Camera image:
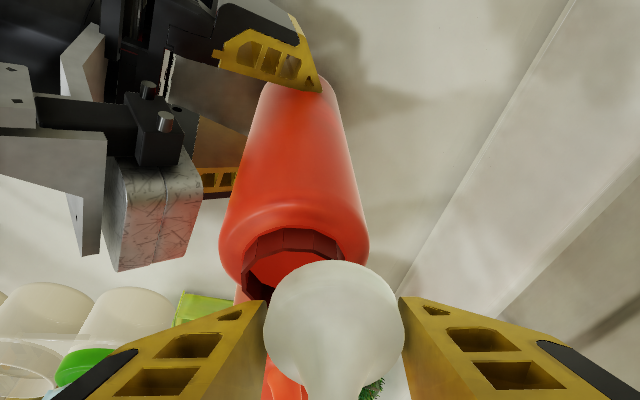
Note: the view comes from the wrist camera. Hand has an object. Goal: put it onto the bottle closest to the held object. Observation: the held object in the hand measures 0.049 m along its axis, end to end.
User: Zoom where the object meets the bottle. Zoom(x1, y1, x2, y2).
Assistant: zoom(190, 120, 470, 400)
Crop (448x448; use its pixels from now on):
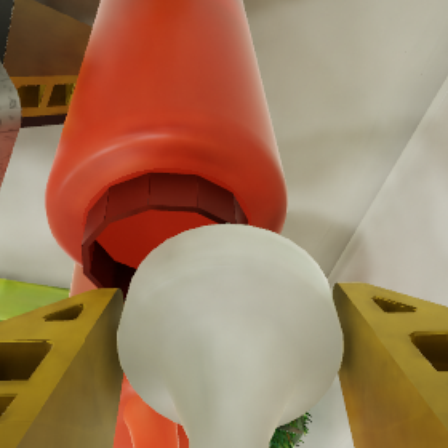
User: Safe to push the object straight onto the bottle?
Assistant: Not yet. Tilt the object's back end 5° right and 18° away from the camera, pivoting on its leading end. Shift the object 12.1 mm left and 5.4 mm towards the camera. Then slide it straight on.
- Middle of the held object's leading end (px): [229, 307]
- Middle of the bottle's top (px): [166, 264]
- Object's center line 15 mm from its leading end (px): [228, 369]
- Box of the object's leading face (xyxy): [128, 219, 331, 383]
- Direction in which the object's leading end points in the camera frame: [0.04, -0.36, 0.93]
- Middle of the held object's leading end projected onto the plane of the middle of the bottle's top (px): [226, 277]
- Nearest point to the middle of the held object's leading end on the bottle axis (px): [166, 295]
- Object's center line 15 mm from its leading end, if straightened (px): [236, 385]
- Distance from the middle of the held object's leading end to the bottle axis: 13.2 mm
